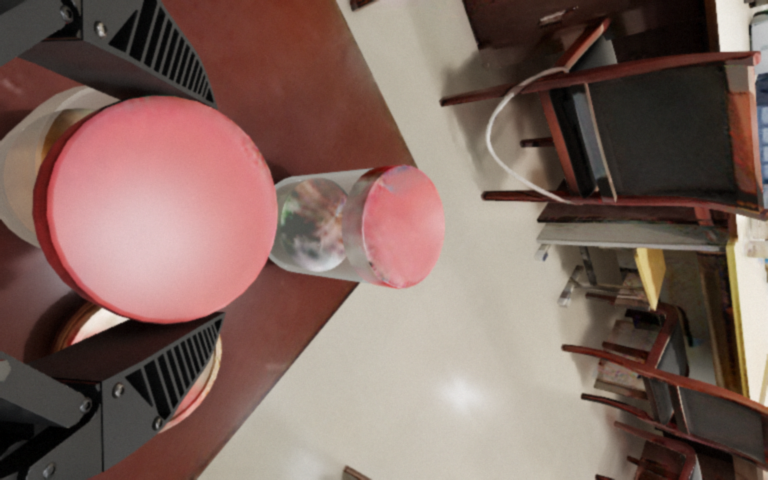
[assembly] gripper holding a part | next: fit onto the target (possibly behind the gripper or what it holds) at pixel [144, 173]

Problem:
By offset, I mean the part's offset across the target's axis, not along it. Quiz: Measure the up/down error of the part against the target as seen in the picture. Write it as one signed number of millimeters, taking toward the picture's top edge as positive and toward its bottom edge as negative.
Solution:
-14 mm
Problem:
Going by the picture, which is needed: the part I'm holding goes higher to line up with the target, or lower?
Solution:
higher
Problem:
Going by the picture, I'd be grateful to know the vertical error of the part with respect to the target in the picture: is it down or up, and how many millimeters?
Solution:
Down, 14 mm
